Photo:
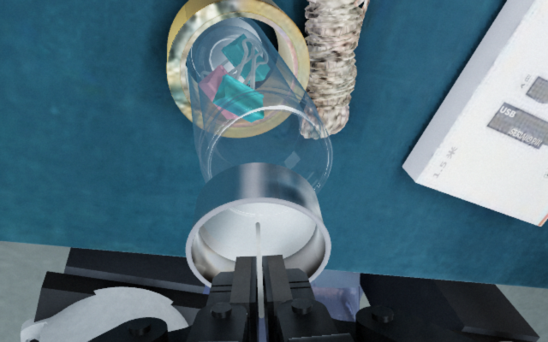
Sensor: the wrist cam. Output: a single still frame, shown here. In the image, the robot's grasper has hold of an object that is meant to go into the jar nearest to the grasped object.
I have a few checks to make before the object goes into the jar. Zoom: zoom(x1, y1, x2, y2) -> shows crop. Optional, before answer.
zoom(40, 12, 370, 342)
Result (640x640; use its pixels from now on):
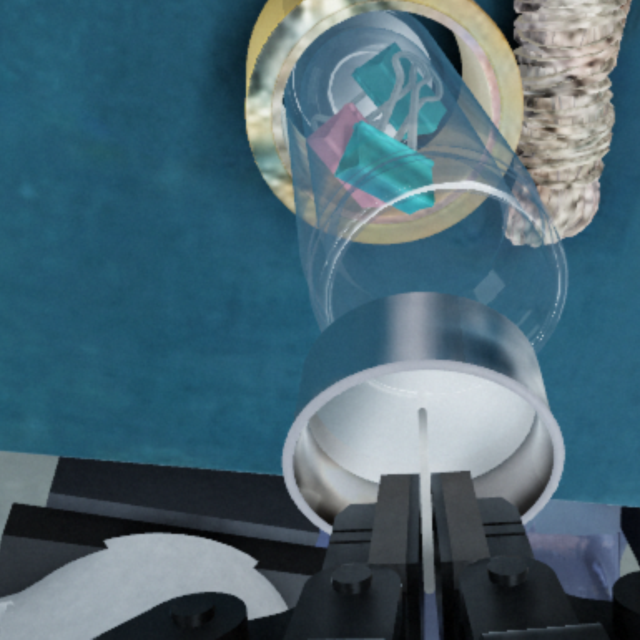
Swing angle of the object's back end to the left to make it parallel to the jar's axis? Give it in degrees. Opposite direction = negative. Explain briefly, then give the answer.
Leading end at [421, 387]
30 mm back along its center line: [426, 504]
If it were straight, that would be at [449, 487]
The difference has a component of 27.9 px to the left
At about 5.84 px/mm, that's 27.9 / 5.84 = 4.8 mm
Its back end leans asin(4.8 / 30) = 9° that way, so its leading end points to the right
Final answer: -9
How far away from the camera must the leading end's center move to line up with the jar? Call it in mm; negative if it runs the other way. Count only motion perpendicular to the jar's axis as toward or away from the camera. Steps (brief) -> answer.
Leading end at [421, 387], jar at [445, 298]
Gap along the axis ≈ 38.3 mm
Pushed straight in, it lands at [395, 294]
Its miss has a component of 18.8 px nearer to the camera
Scale that way ≈ 3.62 px/mm
Offset = 18.8 / 3.62 = 5.2 mm
Final answer: 5.2
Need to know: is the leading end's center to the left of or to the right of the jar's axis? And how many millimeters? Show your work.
Leading end at [421, 387], jar at [445, 298]
Gap along the axis ≈ 38.3 mm
Pushed straight in, it lands at [395, 294]
Its miss has a component of 46.7 px to the left
Scale that way ≈ 4.22 px/mm
Offset = 46.7 / 4.22 = 11.1 mm
Final answer: left, 11.1 mm
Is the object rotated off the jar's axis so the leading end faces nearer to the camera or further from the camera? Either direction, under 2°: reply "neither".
nearer
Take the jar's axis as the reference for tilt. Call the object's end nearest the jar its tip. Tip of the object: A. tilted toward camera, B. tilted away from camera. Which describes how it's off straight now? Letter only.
A
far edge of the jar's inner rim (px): [472, 385]
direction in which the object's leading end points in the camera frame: [-0.06, -0.60, 0.79]
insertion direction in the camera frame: [-0.19, -0.50, 0.85]
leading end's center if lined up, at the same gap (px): [480, 390]
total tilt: 10°
